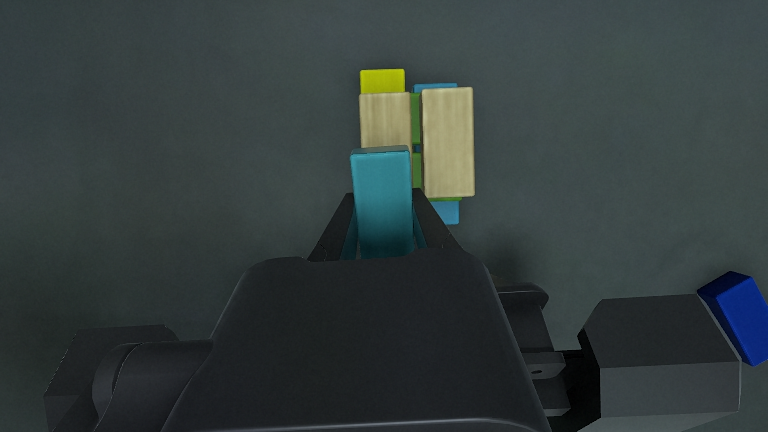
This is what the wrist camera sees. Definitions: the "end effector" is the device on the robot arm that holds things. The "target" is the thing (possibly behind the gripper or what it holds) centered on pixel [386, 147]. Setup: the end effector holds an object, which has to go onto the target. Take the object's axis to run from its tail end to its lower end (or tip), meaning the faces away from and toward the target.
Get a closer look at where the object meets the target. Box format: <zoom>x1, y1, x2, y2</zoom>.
<zoom>220, 0, 590, 370</zoom>
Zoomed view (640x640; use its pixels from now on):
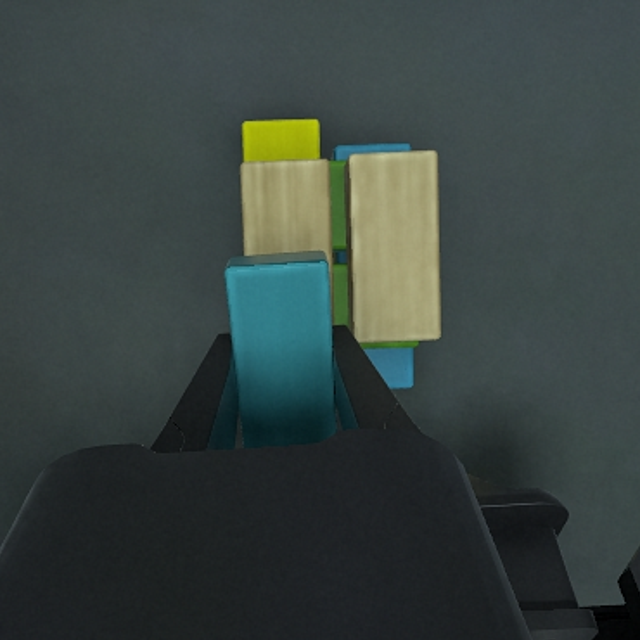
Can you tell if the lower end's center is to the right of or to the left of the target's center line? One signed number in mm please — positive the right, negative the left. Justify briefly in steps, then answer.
Lower end at x=284, y=349, target at x=288, y=255
Gap along the axis ≈ 9.4 mm
Pushed straight on, it lands at x=284, y=347
Its miss has a component of 3.7 px to the left
Scale that way ≈ 3.35 px/mm
Offset = 3.7 / 3.35 = 1.1 mm
=> -1.1
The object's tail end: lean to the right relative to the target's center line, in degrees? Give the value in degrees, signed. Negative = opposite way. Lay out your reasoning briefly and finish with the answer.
Lower end at x=284, y=349
10 mm back along its center line: x=284, y=361
If it were straight, that would be at x=284, y=352
The difference has a component of 0.5 px to the left
At about 3.69 px/mm, that's 0.5 / 3.69 = 0.1 mm
Its tail end leans asin(0.1 / 10) = 1° that way, so its lower end points to the right
=> -1
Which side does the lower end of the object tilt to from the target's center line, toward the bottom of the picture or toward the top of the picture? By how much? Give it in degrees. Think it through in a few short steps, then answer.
Lower end at x=284, y=349
10 mm back along its center line: x=284, y=361
If it were straight, that would be at x=284, y=352
The difference has a component of 9.2 px toward the bottom of the picture
At about 3.67 px/mm, that's 9.2 / 3.67 = 2.5 mm
Its tail end leans asin(2.5 / 10) = 14° that way, so its lower end points toward the top of the picture
=> Up, 14°
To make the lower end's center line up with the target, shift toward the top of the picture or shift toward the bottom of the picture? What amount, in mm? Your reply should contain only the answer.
Up, 27.0 mm
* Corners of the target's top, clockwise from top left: x=238, y=160, x=330, y=156, x=336, y=348, x=247, y=352
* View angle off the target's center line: 4°
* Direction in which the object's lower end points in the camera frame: [0.01, -0.36, 0.93]
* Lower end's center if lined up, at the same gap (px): x=288, y=253
